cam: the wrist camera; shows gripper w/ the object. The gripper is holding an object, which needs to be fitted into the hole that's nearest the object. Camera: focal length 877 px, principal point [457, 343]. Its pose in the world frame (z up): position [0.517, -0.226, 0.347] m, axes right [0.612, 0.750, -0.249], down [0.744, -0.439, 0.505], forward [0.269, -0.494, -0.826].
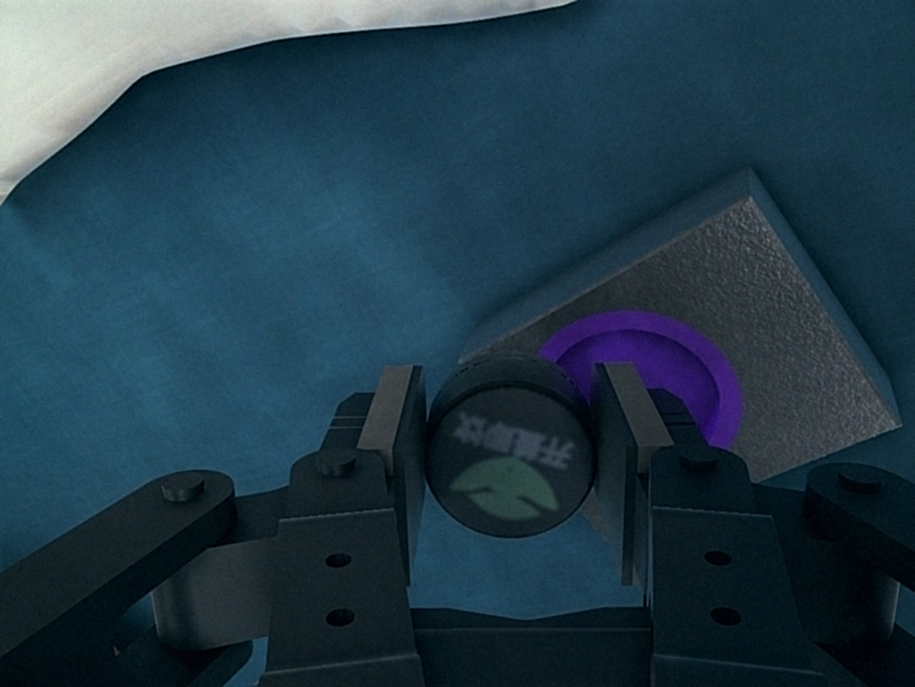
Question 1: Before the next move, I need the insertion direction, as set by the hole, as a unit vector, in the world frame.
[0.00, 0.00, -1.00]

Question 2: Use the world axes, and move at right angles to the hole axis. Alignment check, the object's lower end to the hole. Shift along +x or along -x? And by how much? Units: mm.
+x, 15 mm

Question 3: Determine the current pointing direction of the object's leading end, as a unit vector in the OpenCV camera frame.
[0.05, -0.33, 0.94]

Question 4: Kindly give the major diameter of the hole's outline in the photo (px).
177 px

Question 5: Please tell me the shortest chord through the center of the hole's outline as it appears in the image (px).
142 px

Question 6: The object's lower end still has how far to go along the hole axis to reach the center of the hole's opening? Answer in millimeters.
16 mm

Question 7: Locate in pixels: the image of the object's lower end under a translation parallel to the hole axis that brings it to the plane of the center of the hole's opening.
[526, 379]

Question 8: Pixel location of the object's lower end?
[509, 427]

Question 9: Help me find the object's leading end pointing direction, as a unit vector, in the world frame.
[0.04, -0.28, -0.96]

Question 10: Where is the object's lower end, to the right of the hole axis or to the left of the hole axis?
Left

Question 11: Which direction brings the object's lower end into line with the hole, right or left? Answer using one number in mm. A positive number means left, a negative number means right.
-21

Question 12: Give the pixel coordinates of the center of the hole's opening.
[630, 404]

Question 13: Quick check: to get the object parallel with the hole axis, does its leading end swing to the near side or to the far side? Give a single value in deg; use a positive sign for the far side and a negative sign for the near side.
-14

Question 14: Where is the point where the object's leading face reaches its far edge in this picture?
[497, 499]

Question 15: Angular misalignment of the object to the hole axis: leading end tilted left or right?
Left

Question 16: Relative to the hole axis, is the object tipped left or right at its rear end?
Right

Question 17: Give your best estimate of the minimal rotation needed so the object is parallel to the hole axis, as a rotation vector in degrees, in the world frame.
[16, 3, 0]
